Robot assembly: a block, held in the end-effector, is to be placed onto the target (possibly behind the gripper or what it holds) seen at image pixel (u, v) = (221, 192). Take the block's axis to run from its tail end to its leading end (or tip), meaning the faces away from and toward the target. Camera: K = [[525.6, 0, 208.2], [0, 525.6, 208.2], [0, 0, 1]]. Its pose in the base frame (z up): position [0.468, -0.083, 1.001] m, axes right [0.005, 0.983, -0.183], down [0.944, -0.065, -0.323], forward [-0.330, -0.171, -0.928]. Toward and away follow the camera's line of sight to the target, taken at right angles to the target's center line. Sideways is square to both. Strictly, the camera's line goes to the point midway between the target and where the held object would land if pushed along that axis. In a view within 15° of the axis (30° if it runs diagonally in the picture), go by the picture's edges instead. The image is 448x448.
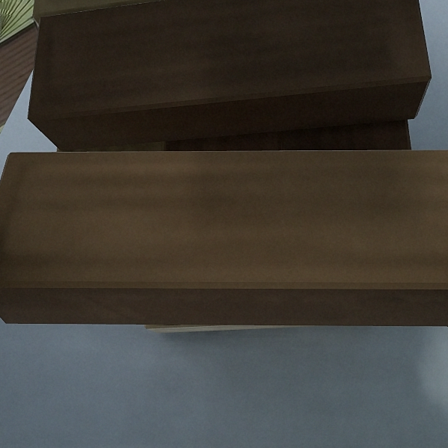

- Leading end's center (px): (232, 258)
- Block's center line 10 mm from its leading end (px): (233, 223)
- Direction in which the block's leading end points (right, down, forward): [0.03, 0.56, 0.83]
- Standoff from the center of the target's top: 7.9 mm
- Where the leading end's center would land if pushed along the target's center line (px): (239, 269)
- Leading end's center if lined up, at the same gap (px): (213, 175)
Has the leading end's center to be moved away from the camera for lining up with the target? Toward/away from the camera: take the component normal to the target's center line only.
Yes
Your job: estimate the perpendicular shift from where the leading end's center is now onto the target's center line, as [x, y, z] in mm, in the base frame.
[-14.1, -2.9, 0.0]
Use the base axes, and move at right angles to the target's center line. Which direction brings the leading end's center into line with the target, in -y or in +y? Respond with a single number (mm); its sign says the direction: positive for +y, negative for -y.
-2.9
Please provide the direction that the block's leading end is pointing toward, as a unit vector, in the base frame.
[0.26, -0.15, -0.96]
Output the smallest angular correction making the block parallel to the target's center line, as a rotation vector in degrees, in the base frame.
[9, 15, 0]
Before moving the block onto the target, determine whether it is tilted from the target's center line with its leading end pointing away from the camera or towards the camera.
Towards
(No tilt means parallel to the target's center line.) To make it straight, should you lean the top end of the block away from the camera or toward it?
toward
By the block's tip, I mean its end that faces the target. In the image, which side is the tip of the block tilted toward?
Left
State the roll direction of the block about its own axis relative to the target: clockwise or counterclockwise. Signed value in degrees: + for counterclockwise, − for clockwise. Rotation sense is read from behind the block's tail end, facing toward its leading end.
0.8
